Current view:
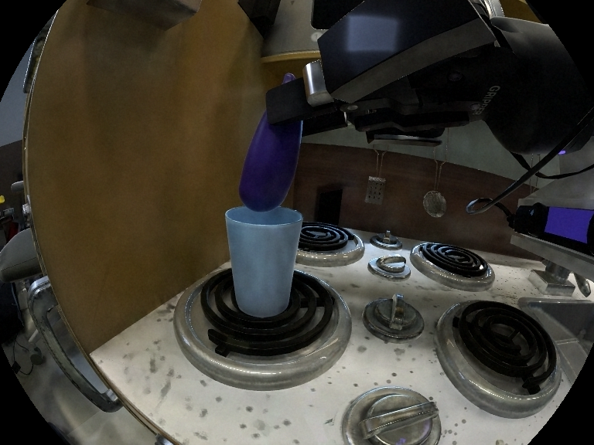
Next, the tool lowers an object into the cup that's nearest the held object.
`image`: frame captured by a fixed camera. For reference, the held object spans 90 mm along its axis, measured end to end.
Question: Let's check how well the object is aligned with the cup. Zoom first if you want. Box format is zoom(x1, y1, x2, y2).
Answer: zoom(170, 100, 350, 280)
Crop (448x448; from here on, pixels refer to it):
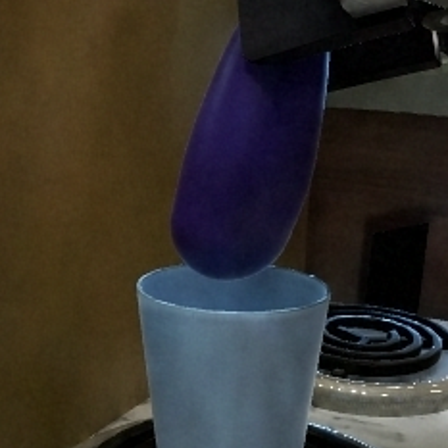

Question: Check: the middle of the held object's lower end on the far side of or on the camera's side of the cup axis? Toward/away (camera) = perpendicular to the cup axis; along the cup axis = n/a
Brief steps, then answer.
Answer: Leading end at (215, 277), cup at (234, 283)
Gap along the axis ≈ 0.6 mm
Pushed straight in, it lands at (215, 279)
Its miss has a component of 3.2 px away from the camera
Scale that way ≈ 0.99 px/mm
Offset = 3.2 / 0.99 = 3.2 mm
Answer: far side

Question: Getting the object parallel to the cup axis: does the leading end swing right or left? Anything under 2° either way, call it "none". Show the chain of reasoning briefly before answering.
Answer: Leading end at (215, 277)
50 mm back along its center line: (266, 82)
If it were straight, that would be at (226, 77)
The difference has a component of 40.7 px right
At about 4.18 px/mm, that's 40.7 / 4.18 = 9.7 mm
Its rear end leans asin(9.7 / 50) = 11° that way, so its leading end points left
Answer: right

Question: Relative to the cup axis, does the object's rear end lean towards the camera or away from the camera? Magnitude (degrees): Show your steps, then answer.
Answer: If it were straight, the object would be seen about 76° from end-on
It's seen about 72° from end-on
Its rear end leans 76 - 72 = 4° towards the camera, so its leading end points away from the camera
Answer: towards, 4°

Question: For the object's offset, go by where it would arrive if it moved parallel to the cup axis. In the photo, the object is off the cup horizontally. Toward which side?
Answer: The left side

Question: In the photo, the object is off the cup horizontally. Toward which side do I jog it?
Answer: The right side
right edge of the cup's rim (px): (326, 286)
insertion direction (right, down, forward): [-0.08, 0.96, 0.28]
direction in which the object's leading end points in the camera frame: [-0.28, 0.91, 0.31]
